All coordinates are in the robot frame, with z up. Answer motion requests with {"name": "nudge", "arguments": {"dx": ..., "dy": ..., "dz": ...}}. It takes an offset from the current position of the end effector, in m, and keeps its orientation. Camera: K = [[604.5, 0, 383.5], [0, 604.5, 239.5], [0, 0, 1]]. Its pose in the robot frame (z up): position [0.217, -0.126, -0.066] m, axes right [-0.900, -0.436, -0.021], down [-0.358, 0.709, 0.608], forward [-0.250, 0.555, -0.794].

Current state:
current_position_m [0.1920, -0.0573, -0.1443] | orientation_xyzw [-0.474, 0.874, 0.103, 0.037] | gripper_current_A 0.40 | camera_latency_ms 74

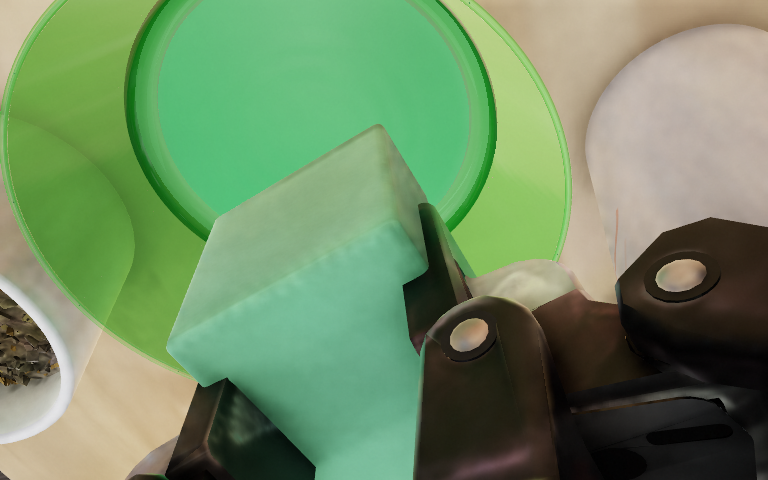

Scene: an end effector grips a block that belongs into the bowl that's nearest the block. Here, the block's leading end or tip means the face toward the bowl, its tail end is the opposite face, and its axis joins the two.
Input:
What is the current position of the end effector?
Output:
[0.1920, -0.0573, -0.1443]

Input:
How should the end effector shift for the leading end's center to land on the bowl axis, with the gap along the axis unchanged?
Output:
{"name": "nudge", "arguments": {"dx": 0.0254, "dy": -0.0003, "dz": 0.0000}}

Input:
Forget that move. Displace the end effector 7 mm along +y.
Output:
{"name": "nudge", "arguments": {"dx": 0.0000, "dy": 0.0070, "dz": 0.0000}}
